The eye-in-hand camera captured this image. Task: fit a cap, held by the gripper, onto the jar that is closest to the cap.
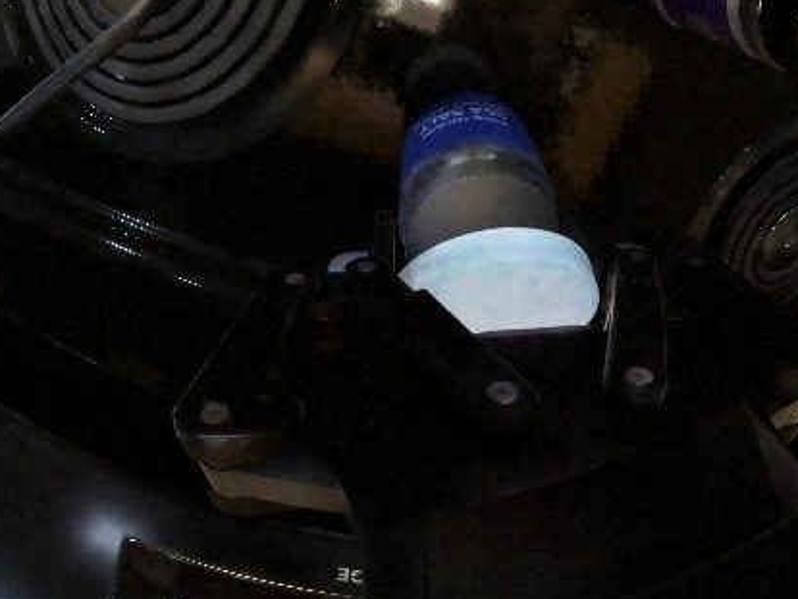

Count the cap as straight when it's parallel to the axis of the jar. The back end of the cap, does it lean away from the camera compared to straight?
Yes
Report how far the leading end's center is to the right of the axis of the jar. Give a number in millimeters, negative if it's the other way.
-0.6
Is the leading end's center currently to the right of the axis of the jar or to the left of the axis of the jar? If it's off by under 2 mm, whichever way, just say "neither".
neither
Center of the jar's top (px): [483, 245]
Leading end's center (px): [492, 295]
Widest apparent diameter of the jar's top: 157 px
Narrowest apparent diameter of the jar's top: 125 px
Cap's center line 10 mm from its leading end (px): [496, 321]
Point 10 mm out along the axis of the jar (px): [487, 262]
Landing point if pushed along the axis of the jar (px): [482, 245]
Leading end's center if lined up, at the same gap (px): [493, 294]
